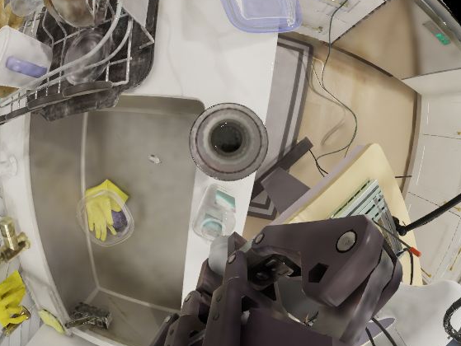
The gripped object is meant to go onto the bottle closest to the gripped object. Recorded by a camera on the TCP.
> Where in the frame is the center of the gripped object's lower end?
(225, 248)
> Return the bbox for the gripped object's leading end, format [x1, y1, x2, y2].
[210, 235, 241, 261]
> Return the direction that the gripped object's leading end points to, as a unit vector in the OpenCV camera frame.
[0.02, -0.18, 0.98]
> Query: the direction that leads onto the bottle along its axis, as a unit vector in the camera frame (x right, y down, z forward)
[0.04, -0.25, 0.97]
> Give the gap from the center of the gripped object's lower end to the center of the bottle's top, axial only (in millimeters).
24.8
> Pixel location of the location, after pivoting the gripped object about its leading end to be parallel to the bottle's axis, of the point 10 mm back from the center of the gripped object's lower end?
(225, 256)
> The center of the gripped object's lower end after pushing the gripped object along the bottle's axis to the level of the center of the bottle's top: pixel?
(226, 233)
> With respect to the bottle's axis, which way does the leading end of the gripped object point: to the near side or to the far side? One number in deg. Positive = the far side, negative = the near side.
4
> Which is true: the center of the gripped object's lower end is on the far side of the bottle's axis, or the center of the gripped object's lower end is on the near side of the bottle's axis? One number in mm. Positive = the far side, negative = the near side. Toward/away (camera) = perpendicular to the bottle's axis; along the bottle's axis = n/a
-5.6
